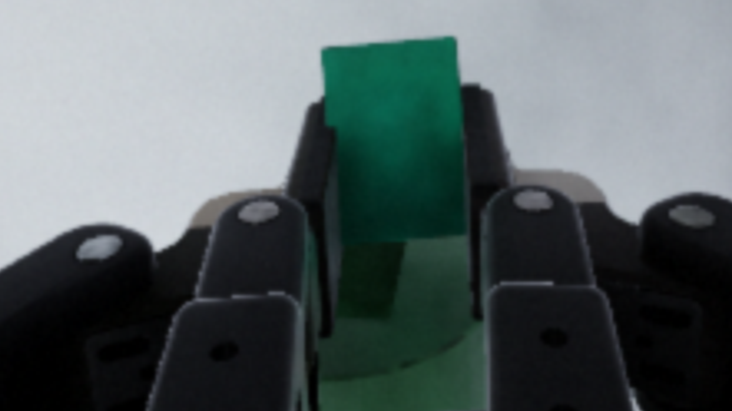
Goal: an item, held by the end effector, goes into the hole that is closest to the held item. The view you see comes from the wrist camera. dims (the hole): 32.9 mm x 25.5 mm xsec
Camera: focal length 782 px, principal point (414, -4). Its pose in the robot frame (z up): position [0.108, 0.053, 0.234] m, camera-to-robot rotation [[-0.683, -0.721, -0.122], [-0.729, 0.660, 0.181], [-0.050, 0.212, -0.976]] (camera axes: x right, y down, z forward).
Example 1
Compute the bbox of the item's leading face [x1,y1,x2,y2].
[335, 200, 474, 247]

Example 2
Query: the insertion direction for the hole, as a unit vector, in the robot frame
[-0.73, 0.68, 0.00]

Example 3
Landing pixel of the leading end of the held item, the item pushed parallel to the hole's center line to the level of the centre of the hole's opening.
(407, 276)

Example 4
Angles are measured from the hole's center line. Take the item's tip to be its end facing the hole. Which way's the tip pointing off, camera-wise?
Toward the camera.

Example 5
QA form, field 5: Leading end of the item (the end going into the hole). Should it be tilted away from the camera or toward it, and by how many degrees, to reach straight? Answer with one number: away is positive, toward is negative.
17°

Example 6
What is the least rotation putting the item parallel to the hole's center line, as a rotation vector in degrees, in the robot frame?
[-11, -12, -6]

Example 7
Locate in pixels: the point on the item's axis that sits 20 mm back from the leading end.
(397, 111)

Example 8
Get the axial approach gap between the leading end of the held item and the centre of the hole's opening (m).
0.0112

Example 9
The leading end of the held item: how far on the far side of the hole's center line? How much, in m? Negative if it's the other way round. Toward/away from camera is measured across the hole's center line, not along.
-0.0053

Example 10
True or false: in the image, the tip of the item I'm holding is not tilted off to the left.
True

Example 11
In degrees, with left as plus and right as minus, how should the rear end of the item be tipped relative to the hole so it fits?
-4°

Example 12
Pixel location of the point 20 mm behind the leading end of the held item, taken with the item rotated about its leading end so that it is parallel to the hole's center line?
(406, 117)

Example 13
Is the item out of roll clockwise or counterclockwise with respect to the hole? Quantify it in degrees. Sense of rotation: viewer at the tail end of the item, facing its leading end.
6° counterclockwise

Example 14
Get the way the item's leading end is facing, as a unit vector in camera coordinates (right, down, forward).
[0.09, 0.99, -0.07]

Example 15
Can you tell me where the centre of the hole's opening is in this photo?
(334, 263)

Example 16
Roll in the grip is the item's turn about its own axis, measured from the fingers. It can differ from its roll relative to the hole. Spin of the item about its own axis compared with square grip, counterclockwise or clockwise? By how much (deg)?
1° clockwise

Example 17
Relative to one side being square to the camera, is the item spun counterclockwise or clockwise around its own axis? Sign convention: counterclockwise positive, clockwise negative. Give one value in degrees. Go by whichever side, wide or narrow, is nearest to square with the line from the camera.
-2

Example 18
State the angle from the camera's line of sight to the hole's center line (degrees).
59

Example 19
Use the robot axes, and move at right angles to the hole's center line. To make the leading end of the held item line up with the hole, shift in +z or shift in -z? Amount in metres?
0.0038 m -z

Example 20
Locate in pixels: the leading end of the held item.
(407, 221)

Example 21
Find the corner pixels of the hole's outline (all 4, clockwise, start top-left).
(291, 218), (410, 224), (389, 320), (242, 311)
